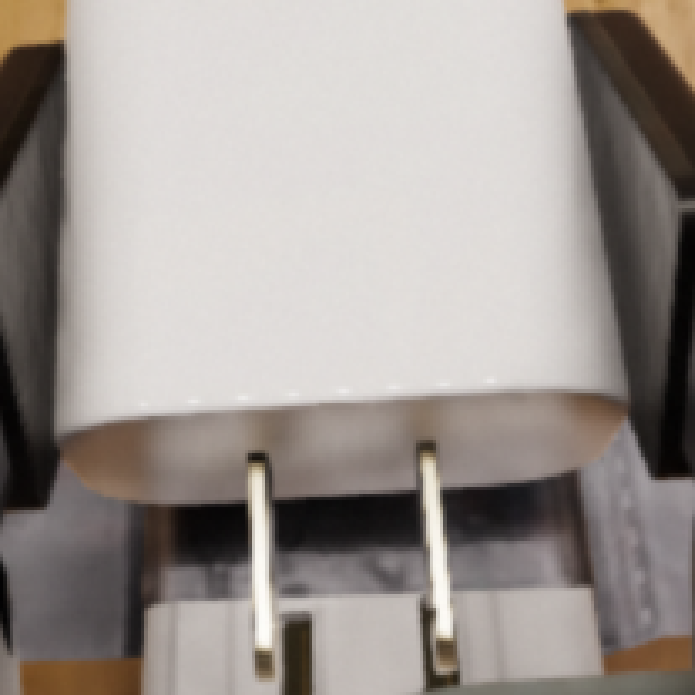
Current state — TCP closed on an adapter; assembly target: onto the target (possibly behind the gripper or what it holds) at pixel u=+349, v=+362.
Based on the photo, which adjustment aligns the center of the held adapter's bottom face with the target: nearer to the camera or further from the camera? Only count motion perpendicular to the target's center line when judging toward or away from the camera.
Nearer
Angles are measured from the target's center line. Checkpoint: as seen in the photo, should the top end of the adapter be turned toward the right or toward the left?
left
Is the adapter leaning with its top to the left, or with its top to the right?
Top to the right
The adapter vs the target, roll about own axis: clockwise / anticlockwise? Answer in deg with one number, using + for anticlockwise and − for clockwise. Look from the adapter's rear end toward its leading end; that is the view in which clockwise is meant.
1
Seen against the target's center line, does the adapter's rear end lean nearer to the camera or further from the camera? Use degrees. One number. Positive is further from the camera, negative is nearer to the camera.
-10
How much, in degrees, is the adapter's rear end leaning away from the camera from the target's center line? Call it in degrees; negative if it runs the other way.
-10
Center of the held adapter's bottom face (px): x=332, y=275
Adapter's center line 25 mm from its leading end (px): x=320, y=147
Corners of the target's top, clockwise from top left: x=169, y=187, x=521, y=154, x=580, y=586, x=143, y=611
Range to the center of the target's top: 12.6 cm
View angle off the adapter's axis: 23°
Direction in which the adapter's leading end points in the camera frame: [0.05, 0.42, 0.91]
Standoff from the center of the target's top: 11.8 mm
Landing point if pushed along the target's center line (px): x=346, y=336
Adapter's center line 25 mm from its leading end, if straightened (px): x=293, y=104
